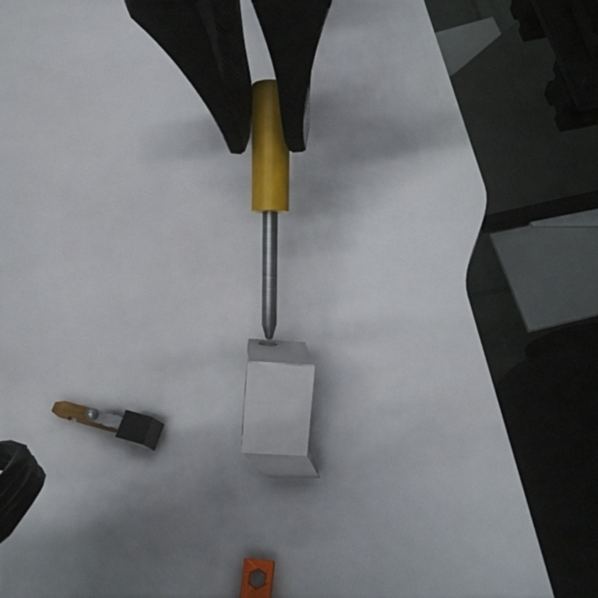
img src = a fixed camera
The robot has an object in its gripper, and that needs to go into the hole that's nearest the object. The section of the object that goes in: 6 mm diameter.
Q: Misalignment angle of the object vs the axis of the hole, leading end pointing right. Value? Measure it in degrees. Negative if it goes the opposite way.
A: +4

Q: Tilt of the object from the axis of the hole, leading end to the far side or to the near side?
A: near side

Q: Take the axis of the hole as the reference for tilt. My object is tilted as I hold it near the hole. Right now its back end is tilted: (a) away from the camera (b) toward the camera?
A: a

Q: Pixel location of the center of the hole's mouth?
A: (268, 344)

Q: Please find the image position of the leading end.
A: (269, 339)

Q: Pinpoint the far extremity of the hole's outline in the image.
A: (268, 342)

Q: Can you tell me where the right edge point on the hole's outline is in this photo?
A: (277, 344)

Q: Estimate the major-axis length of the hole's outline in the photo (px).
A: 19

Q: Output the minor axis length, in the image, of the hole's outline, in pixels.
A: 4

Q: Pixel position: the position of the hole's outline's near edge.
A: (267, 346)

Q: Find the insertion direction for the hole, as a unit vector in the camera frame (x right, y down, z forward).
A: [-0.08, 0.99, 0.14]

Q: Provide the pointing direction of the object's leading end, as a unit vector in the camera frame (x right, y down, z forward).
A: [-0.01, 1.00, 0.04]

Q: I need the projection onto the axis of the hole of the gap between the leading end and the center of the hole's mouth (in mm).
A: 1.7

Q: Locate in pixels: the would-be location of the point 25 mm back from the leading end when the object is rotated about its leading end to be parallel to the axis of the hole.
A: (273, 277)

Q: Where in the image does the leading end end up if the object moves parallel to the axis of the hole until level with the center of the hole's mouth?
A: (268, 343)
